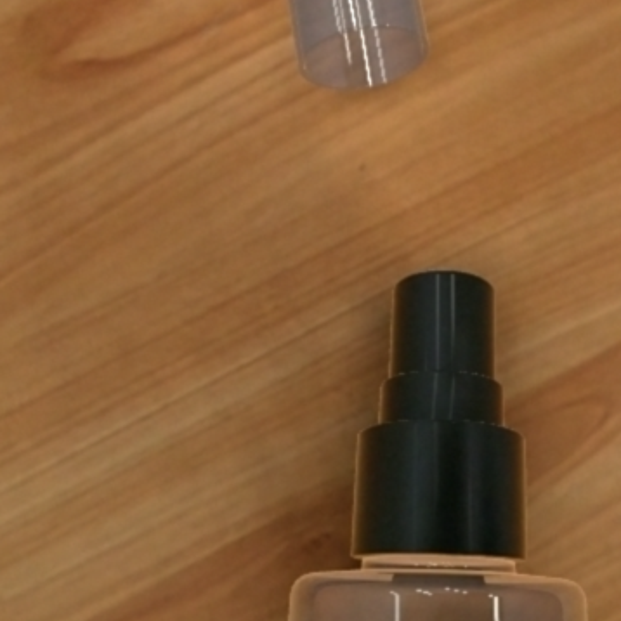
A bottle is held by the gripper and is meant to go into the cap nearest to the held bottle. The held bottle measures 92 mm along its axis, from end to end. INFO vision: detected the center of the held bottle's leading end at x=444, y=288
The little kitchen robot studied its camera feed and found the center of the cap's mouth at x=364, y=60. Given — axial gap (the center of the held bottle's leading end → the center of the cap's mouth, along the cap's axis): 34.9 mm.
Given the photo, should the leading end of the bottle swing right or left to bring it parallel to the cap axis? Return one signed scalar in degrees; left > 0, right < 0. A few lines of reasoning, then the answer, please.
Leading end at x=444, y=288
30 mm back along its center line: x=439, y=500
If it were straight, that would be at x=482, y=497
The difference has a component of 42.1 px left
At about 7.4 px/mm, that's 42.1 / 7.4 = 5.7 mm
Its back end leans asin(5.7 / 30) = 11° that way, so its leading end points right
So: 11
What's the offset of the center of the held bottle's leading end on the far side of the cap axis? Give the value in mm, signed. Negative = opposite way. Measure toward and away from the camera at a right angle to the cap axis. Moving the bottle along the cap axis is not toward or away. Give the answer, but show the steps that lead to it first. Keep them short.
Leading end at x=444, y=288, cap at x=364, y=60
Gap along the axis ≈ 34.9 mm
Pushed straight in, it lands at x=402, y=59
Its miss has a component of 6.3 px away from the camera
Scale that way ≈ 3.12 px/mm
Offset = 6.3 / 3.12 = 2.0 mm
So: 2.0
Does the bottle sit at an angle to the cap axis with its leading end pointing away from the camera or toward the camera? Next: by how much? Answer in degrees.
Away, 13°
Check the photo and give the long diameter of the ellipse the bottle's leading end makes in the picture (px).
103 px
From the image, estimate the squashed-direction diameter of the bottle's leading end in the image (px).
39 px
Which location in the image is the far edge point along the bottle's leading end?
x=444, y=306
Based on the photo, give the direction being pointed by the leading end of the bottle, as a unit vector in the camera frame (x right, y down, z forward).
[0.02, -0.94, 0.33]
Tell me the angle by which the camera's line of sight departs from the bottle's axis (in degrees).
68°
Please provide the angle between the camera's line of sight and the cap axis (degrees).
64°
